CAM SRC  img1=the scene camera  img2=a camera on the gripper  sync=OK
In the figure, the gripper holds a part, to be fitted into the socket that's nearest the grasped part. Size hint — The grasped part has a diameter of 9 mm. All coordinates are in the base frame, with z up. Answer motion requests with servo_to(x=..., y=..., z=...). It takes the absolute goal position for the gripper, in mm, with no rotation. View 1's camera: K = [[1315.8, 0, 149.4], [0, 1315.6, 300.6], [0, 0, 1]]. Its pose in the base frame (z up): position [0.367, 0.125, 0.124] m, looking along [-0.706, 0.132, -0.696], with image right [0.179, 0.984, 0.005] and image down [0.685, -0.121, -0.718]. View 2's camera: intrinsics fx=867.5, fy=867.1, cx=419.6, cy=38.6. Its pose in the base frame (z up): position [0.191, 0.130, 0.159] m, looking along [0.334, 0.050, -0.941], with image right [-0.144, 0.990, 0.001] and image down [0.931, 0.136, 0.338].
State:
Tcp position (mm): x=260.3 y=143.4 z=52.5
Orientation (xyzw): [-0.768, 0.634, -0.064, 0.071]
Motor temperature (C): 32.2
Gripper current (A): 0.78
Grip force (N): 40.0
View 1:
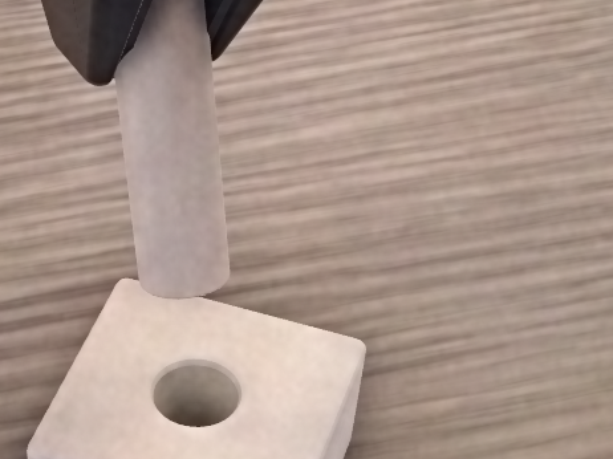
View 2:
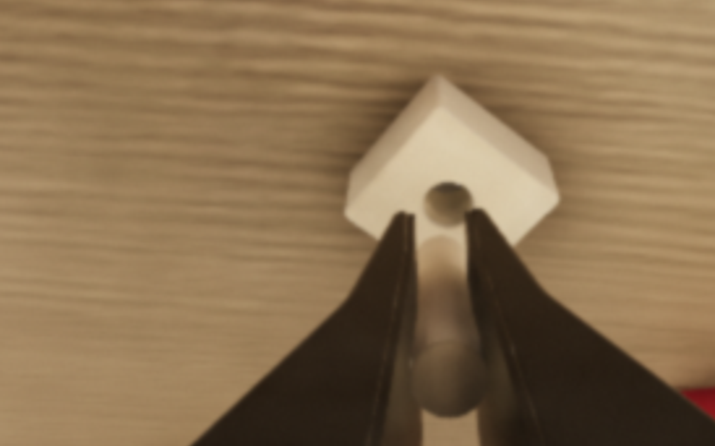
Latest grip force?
40.0 N
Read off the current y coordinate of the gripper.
143.4 mm
